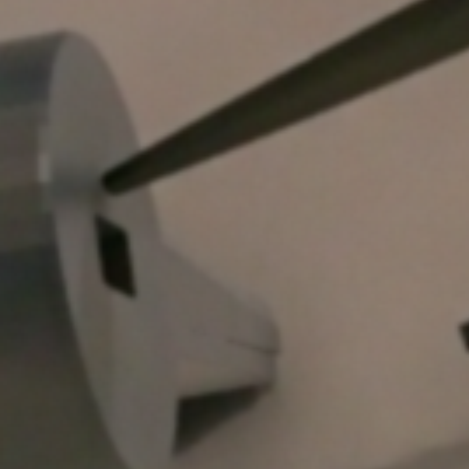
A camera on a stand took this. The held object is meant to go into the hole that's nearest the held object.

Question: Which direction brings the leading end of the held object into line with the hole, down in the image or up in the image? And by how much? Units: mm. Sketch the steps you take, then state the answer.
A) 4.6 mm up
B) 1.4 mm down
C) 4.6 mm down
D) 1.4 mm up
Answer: Leading end at [105, 187], hole at [115, 256]
Gap along the axis ≈ 0.3 mm
Pushed straight in, it lands at [101, 187]
Its miss has a component of 70.5 px up in the image
Scale that way ≈ 15.24 px/mm
Offset = 70.5 / 15.24 = 4.6 mm
So: C

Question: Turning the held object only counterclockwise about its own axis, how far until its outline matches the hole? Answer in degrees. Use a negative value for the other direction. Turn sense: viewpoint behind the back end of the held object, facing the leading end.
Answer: +13

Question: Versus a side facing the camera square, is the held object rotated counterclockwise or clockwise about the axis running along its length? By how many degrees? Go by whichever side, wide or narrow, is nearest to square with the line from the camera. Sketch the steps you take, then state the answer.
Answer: Across its leading end, its midline runs from [103, 179] to [108, 194]
Square to the camera, that would run from [101, 179] to [109, 194]
So it's rolled about 27° clockwise
So: Clockwise, 27 deg

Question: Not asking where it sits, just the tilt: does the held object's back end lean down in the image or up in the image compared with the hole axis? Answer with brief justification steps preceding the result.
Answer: Leading end at [105, 187]
20 mm back along its center line: [377, 56]
If it were straight, that would be at [402, 133]
The difference has a component of 80.3 px up in the image
At about 15.36 px/mm, that's 80.3 / 15.36 = 5.2 mm
Its back end leans asin(5.2 / 20) = 15° that way, so its leading end points down in the image
So: Up
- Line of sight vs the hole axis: 77 deg
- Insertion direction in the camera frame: [-0.98, 0.18, 0.10]
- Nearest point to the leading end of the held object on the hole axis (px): [119, 256]
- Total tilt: 15 deg
